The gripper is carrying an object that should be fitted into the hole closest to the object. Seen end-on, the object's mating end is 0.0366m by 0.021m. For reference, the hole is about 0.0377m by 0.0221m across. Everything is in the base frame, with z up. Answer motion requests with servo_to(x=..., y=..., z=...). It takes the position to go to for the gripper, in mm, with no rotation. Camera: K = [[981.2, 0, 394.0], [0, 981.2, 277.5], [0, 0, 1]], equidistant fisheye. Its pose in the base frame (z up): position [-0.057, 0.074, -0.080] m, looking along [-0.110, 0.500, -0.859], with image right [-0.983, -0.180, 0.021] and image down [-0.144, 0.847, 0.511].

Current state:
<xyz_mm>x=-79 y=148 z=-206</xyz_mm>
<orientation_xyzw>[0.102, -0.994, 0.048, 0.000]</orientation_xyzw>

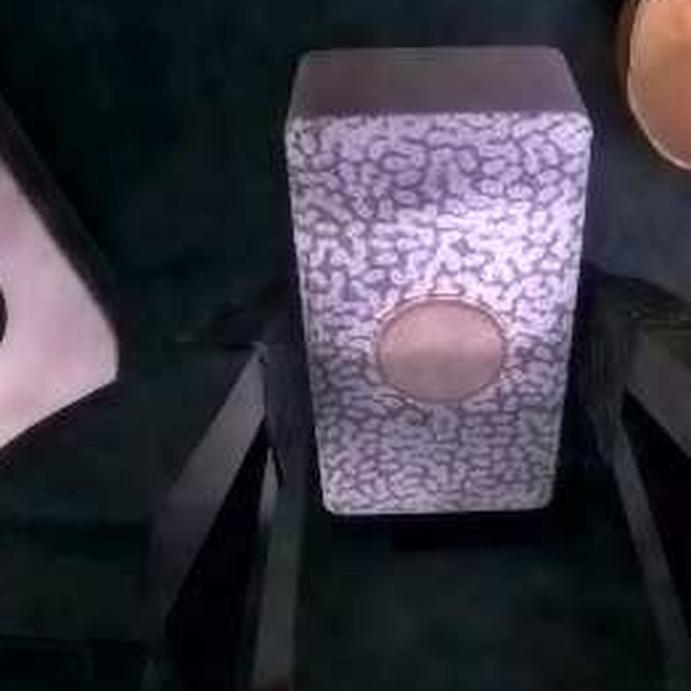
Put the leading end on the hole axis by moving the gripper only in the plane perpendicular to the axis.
servo_to(x=-89, y=146, z=-206)
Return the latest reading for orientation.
[0.102, -0.994, 0.048, 0.000]
